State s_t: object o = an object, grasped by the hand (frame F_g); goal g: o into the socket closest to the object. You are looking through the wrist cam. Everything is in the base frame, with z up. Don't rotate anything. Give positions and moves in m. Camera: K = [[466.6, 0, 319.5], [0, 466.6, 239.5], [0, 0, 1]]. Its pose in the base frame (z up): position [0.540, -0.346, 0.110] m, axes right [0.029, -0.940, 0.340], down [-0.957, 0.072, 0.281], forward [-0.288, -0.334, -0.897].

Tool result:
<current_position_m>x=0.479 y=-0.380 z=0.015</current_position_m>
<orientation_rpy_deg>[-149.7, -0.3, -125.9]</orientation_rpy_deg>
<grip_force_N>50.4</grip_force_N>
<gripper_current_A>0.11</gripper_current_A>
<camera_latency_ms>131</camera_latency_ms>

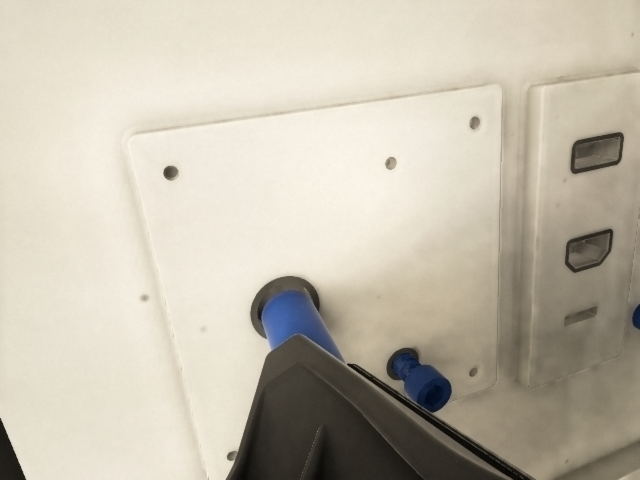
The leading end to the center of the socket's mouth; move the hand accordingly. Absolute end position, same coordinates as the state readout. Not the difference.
x=0.479 y=-0.380 z=0.013
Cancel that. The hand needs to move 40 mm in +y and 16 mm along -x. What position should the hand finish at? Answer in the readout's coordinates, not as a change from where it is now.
x=0.463 y=-0.340 z=0.015
